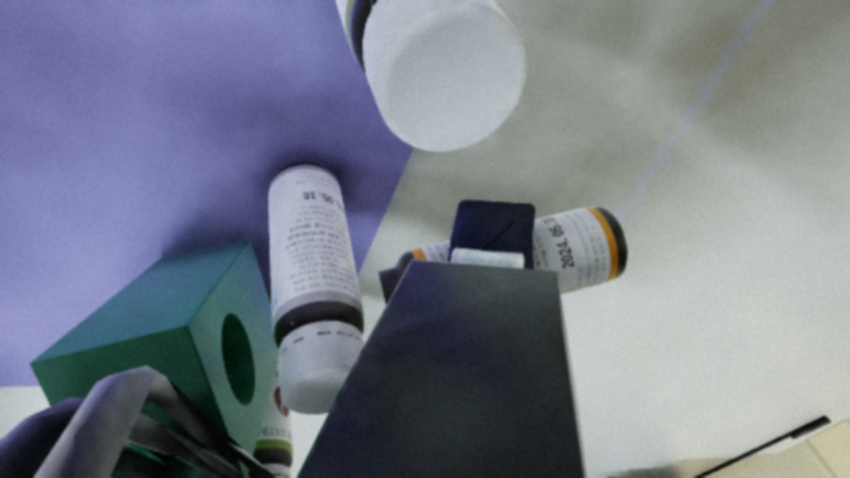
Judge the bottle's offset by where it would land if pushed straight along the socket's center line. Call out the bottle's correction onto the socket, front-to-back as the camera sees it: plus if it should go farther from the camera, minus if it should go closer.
+1.9 mm

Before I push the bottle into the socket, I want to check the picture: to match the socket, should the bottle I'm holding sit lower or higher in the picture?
lower

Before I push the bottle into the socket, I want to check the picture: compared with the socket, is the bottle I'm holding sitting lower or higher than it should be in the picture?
higher

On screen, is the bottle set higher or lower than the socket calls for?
higher
